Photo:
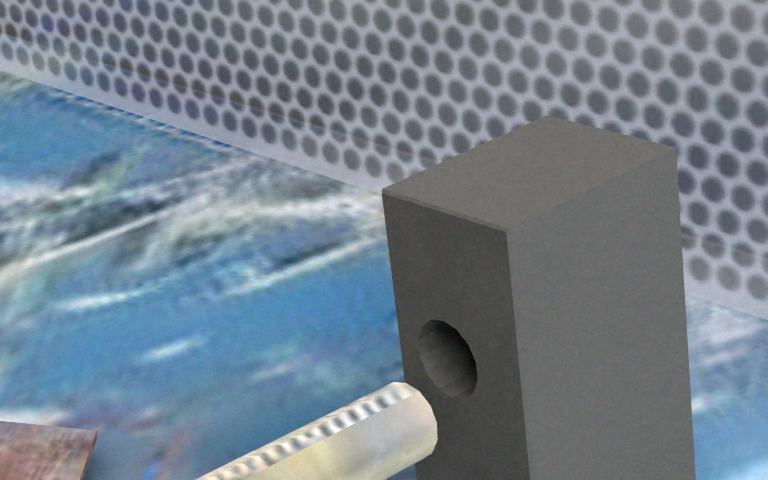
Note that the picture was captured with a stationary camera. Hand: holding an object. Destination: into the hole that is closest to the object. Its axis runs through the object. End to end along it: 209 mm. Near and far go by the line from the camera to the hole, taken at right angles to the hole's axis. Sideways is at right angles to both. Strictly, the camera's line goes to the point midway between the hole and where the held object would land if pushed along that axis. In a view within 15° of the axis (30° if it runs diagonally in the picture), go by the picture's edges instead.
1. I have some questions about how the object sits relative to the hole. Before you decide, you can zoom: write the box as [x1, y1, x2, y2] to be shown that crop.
[180, 100, 560, 480]
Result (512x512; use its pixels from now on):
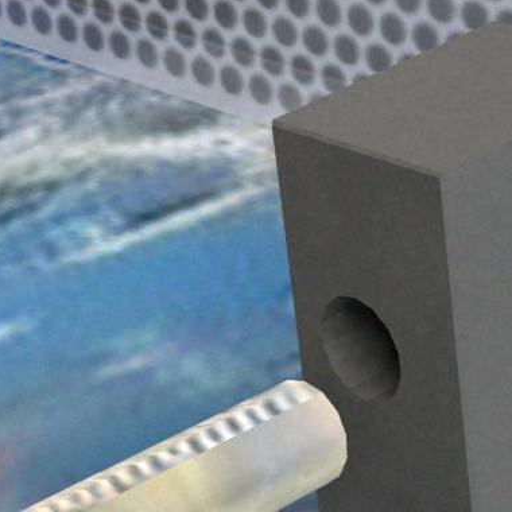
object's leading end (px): [307, 431]
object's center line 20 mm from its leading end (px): [225, 474]
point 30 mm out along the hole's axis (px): [226, 420]
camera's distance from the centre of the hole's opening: 45.8 cm
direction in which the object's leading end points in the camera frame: [0.66, -0.27, 0.70]
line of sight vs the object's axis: 47 deg
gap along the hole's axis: 15.3 mm
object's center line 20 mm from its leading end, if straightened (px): [216, 481]
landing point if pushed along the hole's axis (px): [374, 395]
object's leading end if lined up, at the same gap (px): [293, 385]

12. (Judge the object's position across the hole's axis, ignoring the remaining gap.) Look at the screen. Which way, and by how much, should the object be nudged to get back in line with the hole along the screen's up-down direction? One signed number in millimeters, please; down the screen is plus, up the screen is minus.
-7.9 mm

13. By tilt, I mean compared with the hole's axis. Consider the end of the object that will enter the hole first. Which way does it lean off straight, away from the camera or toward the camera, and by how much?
Away from the camera, 9°

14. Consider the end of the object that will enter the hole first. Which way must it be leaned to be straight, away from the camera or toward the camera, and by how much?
Toward the camera, 9°

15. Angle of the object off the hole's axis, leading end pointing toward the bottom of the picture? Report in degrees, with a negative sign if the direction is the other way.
1
